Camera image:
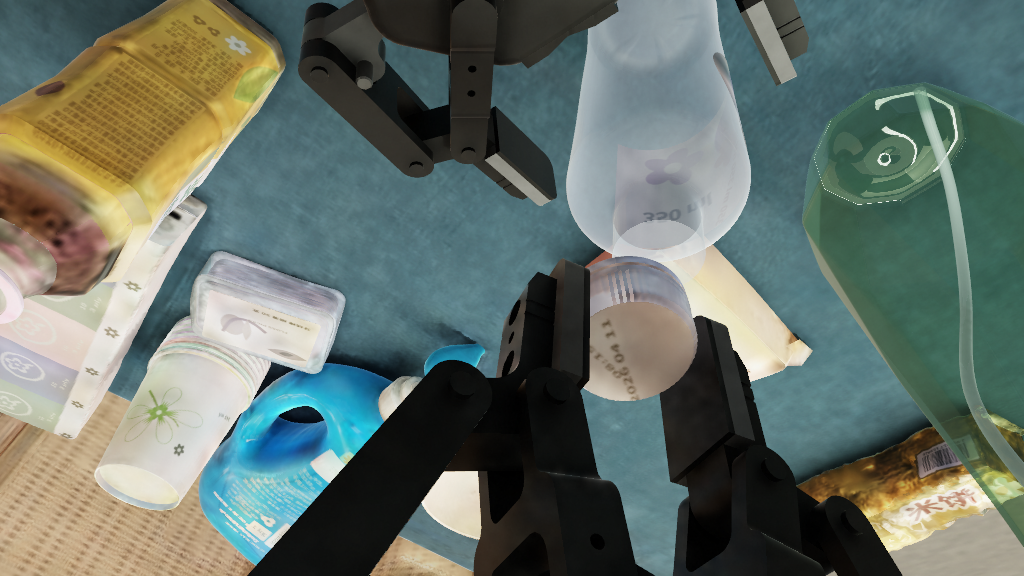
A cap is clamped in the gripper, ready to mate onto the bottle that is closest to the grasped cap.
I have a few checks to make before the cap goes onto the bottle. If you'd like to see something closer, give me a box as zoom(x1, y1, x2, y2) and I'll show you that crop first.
zoom(510, 130, 770, 390)
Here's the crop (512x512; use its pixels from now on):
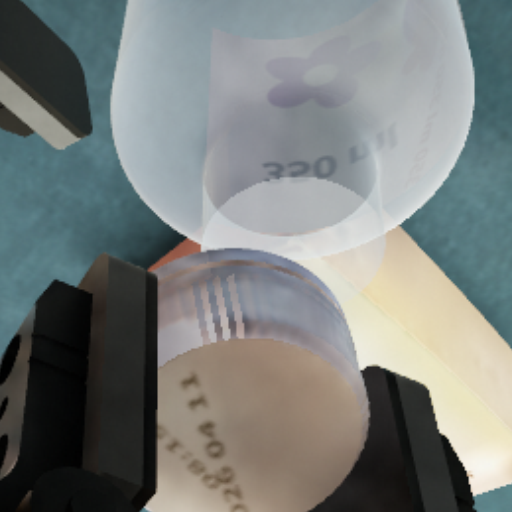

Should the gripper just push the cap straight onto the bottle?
No. Swing the cap's rear end 7.8° left and 8.7° farther from the camera, pivoting on its leading end. Move the cap 10.0 mm right and 2.1 mm closer to the camera. Then guide it straight on.
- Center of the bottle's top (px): (292, 249)
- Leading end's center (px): (222, 356)
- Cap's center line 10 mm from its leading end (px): (233, 402)
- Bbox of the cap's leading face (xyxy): [96, 247, 348, 455]
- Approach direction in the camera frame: [0.11, -0.66, 0.74]
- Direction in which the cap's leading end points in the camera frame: [0.00, -0.53, 0.85]
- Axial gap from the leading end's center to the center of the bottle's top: 18.8 mm
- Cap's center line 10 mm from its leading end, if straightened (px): (222, 411)
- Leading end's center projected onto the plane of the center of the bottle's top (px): (220, 265)
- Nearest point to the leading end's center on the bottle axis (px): (299, 341)
